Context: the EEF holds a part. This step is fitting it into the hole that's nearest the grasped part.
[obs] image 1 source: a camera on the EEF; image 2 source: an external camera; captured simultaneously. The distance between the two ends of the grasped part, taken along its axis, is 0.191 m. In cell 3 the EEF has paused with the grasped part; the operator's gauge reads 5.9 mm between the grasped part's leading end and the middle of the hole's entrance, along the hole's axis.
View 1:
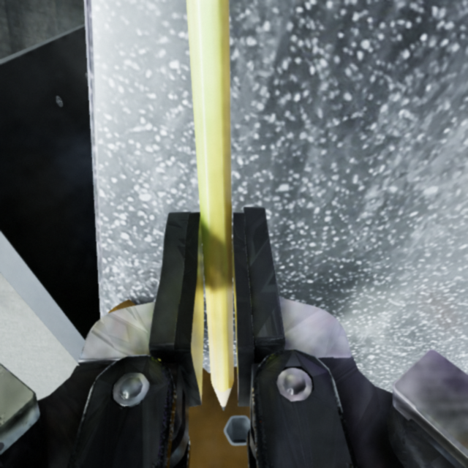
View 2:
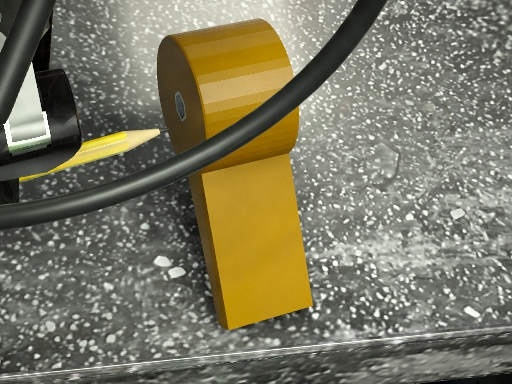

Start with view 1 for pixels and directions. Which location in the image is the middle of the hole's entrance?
[239, 430]
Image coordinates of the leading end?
[223, 410]
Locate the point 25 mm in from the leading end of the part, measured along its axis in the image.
[221, 362]
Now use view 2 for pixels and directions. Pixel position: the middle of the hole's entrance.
[180, 106]
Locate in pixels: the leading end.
[168, 128]
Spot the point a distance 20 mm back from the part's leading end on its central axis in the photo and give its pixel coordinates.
[113, 144]
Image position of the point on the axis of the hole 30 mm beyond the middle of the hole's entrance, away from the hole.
[97, 124]
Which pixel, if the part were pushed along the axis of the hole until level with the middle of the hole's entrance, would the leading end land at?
[184, 125]
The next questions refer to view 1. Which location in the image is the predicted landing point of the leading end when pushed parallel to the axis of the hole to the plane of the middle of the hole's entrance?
[224, 418]
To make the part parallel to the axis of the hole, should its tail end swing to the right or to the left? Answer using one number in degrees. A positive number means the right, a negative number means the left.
-1
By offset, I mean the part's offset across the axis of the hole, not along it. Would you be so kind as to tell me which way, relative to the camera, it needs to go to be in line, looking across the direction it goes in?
Toward the camera
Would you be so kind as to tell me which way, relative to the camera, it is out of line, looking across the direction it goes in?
Away from the camera
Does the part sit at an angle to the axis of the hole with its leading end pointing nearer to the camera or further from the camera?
Nearer
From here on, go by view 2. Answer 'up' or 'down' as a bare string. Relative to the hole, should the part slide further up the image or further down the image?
up
